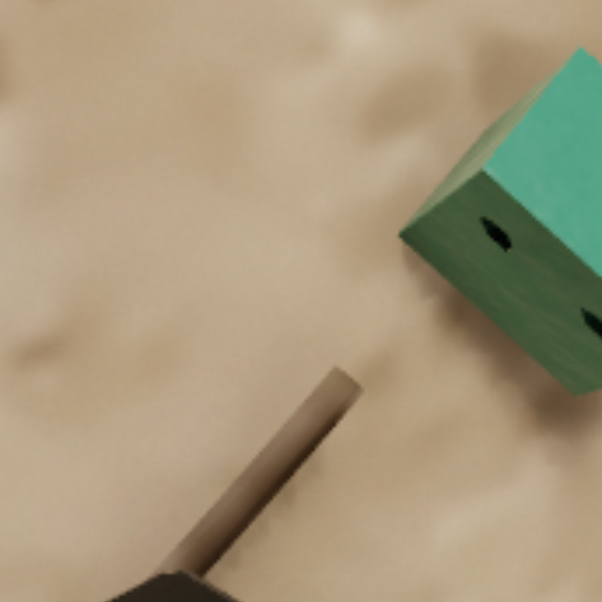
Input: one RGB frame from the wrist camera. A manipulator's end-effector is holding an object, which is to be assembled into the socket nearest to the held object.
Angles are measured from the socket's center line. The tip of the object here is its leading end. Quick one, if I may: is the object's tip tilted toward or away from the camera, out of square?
Toward

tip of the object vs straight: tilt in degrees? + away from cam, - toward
-5.1°

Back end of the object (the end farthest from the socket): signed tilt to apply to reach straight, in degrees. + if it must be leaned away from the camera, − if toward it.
-5.1°

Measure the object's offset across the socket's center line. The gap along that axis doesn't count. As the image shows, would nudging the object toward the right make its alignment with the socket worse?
No
